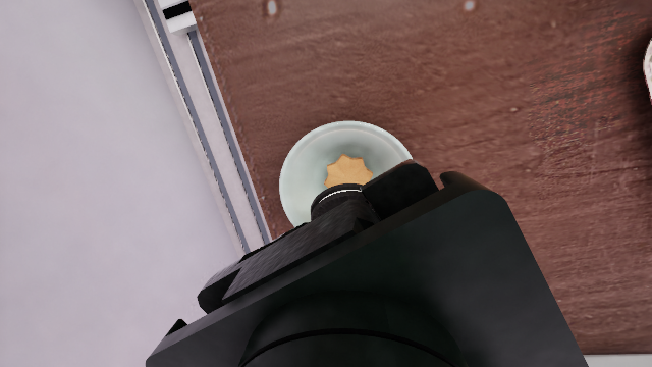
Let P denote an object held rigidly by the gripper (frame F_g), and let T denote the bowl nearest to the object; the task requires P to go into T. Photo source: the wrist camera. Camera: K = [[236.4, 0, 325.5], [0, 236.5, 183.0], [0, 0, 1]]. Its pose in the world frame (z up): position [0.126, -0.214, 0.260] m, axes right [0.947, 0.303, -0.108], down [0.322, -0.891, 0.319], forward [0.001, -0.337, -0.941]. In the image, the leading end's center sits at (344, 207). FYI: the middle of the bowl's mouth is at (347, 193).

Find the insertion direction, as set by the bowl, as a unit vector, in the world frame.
[0.00, 0.00, -1.00]
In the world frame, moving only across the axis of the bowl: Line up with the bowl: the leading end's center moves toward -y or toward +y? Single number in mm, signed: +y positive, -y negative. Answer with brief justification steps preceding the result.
Move to the right ≈ 0.9 mm, along [0.96, 0.27, 0.00]
Move further from the camera ≈ -0.7 mm, along [0.27, -0.96, 0.00]
y: 0.9 × 0.27 + -0.7 × -0.96 = 0.9 mm
Final answer: +0.9
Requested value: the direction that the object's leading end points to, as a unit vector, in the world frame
[-0.31, 0.32, -0.90]
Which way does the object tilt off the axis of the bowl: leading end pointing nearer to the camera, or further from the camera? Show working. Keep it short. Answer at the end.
If it were straight, the object would be seen about 25° from end-on
It's seen about 49° from end-on
Its back end leans 49 - 25 = 24° further from the camera, so its leading end points nearer to the camera
Final answer: nearer
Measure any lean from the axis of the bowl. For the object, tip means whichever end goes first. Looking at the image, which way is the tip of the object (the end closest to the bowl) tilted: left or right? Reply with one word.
left
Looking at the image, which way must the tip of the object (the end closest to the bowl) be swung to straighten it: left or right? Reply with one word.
right
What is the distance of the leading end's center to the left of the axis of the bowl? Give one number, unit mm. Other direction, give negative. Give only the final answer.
+0.9
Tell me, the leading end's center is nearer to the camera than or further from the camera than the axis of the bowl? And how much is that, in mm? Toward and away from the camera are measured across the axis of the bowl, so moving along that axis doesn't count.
0.7 mm further
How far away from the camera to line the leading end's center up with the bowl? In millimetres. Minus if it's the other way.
-0.7
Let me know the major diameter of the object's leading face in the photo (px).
69
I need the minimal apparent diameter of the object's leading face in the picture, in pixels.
46
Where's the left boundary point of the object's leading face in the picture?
(310, 210)
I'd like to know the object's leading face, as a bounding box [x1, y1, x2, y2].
[310, 182, 378, 229]
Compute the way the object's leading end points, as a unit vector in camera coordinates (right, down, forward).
[-0.10, -0.67, 0.74]
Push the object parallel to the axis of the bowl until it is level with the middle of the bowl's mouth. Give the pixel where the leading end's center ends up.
(345, 194)
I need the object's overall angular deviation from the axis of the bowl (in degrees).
26
